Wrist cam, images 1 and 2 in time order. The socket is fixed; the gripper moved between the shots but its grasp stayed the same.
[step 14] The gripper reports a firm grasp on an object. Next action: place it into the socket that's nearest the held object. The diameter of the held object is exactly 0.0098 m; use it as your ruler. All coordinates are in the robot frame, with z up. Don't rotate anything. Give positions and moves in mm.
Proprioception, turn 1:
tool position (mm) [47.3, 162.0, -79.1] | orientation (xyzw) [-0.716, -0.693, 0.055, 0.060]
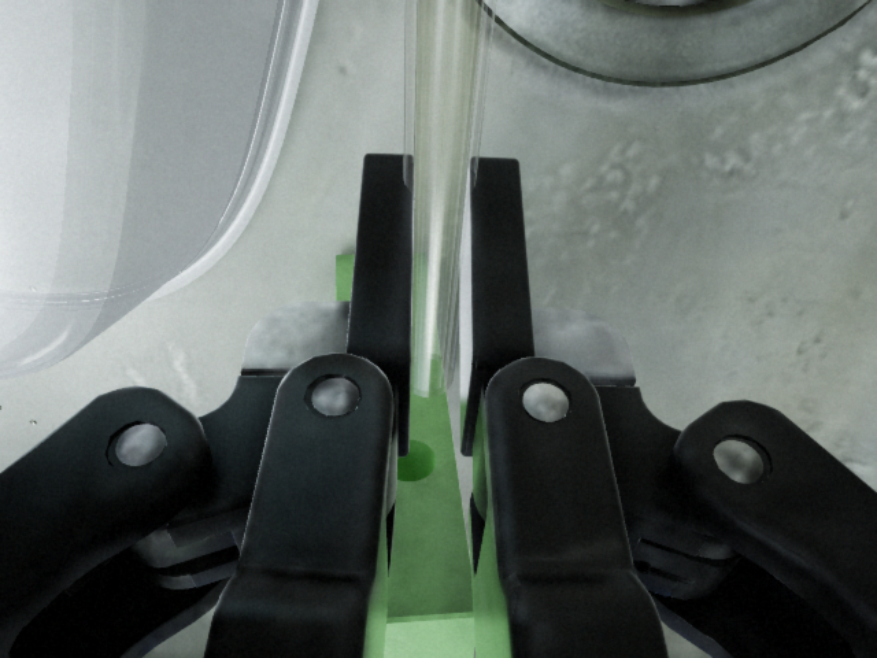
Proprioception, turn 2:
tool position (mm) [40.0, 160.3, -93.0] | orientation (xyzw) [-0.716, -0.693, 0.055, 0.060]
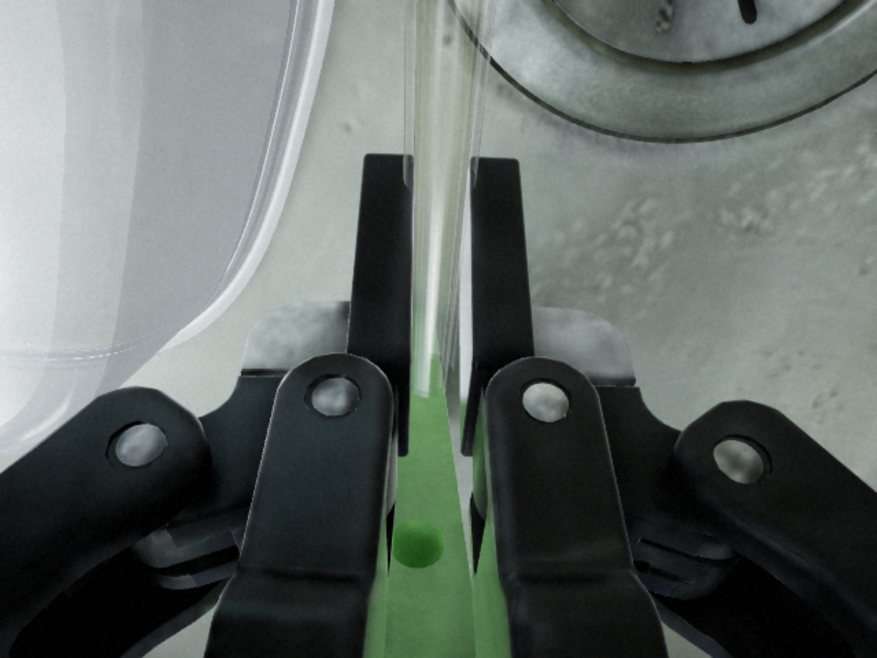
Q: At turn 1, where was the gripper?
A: [47.3, 162.0, -79.1]
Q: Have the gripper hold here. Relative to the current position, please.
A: [0.0, 0.0, 0.0]
